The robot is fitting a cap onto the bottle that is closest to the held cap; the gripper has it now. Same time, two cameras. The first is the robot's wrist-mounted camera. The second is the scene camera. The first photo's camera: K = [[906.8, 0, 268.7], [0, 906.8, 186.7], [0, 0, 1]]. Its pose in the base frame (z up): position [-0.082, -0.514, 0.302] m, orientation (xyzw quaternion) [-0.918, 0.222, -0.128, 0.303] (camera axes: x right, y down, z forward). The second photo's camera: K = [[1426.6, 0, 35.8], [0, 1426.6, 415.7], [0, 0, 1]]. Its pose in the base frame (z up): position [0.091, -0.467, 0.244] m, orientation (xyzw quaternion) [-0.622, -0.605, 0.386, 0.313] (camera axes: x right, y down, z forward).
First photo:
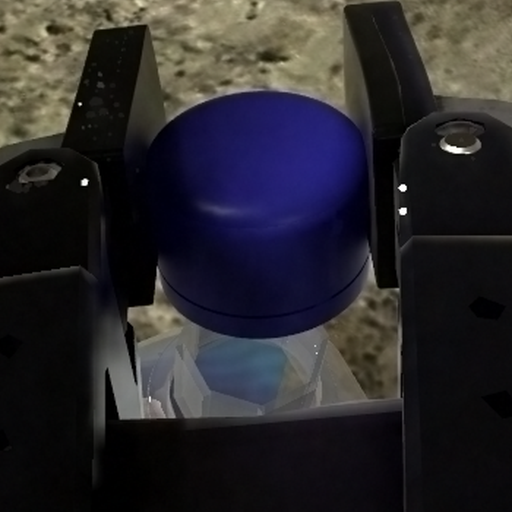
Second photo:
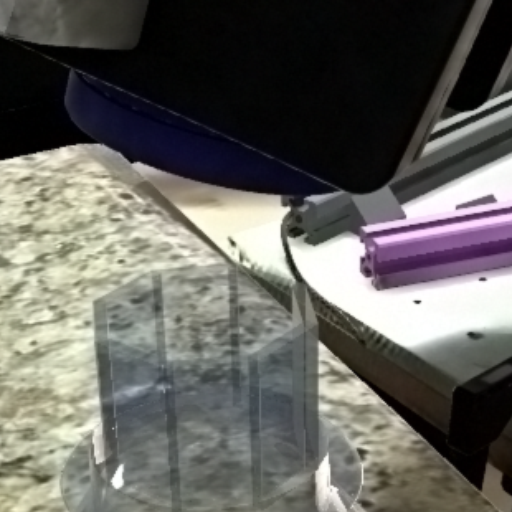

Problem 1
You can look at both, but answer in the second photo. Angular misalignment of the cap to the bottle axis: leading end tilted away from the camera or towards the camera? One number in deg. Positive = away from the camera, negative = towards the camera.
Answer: -2

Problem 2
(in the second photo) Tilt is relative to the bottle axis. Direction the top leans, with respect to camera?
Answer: Away from the camera.

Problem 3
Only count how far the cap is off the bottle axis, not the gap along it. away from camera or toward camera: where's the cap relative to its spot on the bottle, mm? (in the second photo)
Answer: toward camera, 1 mm

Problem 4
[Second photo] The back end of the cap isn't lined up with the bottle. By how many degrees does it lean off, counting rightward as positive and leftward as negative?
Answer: +17°

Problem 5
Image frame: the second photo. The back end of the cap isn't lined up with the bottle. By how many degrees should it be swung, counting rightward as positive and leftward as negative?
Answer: -17°
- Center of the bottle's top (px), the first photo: (253, 341)
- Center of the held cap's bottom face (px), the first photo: (264, 262)
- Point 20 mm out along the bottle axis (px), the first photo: (266, 271)
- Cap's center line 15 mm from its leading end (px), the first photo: (257, 176)
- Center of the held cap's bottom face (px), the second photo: (214, 134)
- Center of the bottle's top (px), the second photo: (201, 312)
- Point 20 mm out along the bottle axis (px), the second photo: (193, 124)
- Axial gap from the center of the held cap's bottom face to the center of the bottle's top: 19 mm
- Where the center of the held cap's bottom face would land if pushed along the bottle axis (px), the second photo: (221, 314)
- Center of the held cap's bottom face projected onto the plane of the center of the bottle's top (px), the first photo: (252, 329)

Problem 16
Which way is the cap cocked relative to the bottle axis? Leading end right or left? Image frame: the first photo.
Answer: Right

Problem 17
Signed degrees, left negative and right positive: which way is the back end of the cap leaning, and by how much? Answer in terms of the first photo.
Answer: -11°
